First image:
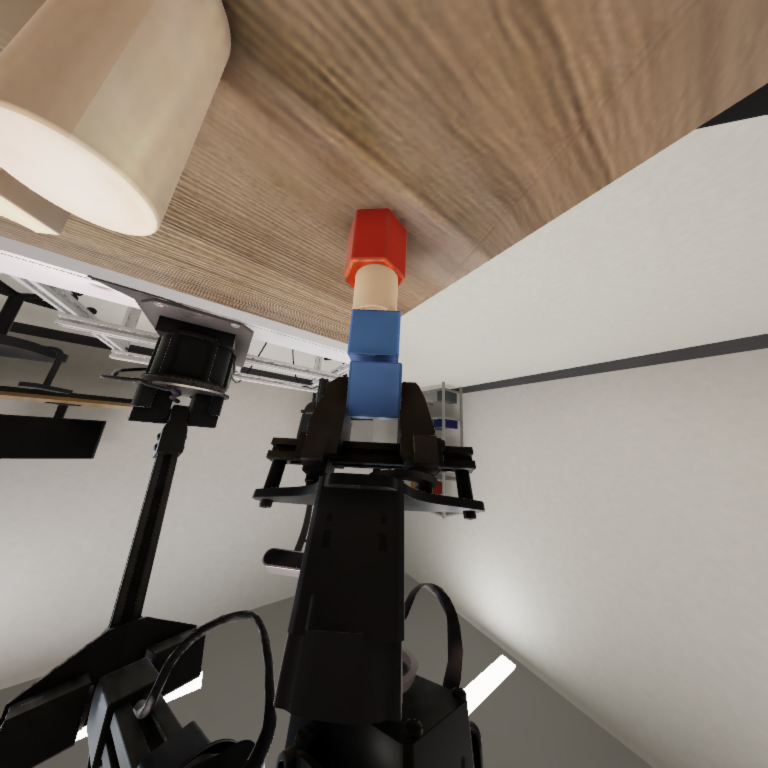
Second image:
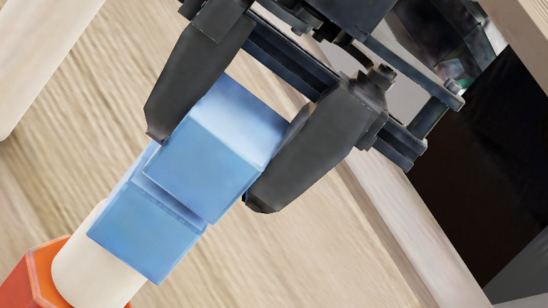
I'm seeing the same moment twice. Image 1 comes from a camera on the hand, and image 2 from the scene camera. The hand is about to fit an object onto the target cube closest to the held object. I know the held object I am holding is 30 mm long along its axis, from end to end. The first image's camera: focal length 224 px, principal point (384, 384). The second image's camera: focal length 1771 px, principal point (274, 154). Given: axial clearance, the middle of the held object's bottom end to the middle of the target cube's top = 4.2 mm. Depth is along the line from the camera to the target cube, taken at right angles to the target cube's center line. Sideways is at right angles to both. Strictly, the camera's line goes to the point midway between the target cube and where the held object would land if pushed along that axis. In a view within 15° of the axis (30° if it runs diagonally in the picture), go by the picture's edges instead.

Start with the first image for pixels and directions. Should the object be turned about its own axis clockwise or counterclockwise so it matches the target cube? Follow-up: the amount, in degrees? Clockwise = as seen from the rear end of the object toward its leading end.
Counterclockwise, 2°

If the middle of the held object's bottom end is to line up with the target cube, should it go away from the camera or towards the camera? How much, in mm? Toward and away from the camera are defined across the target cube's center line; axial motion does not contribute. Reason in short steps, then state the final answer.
The first image: leading end at (376, 368), target cube at (374, 362)
The second image: leading end at (192, 175), target cube at (178, 184)
Let g be the gap along the axis, d the offset away from the first image's camera, and s the offset to the right in the first image
s ≈ 1.8 mm
In the first image it looks 3.2 mm out along the axis: 0.95 g + 0.33 d = 3.2
In the second image it looks 4.8 mm out along the axis: 0.79 g - 0.61 d + 0.01 s = 4.8
Solving: g = 4.2 mm, d = -2.4 mm
Answer: Away, 2.4 mm

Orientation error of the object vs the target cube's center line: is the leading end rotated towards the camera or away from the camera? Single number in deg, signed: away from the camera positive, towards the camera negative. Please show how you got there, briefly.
If it were straight, the object would be seen about 72° from end-on
It's seen about 75° from end-on
Its rear end leans 75 - 72 = 3° away from the camera, so its leading end points towards the camera
Answer: -3

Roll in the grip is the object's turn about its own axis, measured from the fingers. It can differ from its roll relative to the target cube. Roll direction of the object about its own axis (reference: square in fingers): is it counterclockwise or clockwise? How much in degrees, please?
Clockwise, 1°

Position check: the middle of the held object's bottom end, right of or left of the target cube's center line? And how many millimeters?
Right, 1.8 mm

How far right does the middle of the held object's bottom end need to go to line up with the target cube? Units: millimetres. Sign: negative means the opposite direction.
-1.8

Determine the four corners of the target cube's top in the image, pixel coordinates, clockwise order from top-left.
(346, 353), (399, 355), (397, 370), (354, 368)

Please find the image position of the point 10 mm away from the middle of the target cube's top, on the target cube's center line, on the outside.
(373, 378)

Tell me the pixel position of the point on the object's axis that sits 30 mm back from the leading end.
(374, 417)

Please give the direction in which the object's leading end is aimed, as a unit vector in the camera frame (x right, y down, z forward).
[0.05, -0.98, 0.20]

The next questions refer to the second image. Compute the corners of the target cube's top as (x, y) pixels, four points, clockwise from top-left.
(155, 134), (228, 187), (203, 235), (126, 180)

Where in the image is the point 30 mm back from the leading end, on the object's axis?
(241, 118)

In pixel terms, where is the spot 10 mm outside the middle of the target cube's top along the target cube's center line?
(194, 164)

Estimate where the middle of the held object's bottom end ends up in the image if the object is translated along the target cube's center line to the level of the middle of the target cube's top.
(185, 183)

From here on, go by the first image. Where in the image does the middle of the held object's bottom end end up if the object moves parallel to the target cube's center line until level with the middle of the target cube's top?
(377, 361)

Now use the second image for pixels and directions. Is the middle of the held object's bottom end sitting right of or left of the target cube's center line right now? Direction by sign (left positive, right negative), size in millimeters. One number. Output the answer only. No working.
-1.8

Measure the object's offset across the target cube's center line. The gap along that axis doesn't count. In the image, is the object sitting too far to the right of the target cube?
Yes
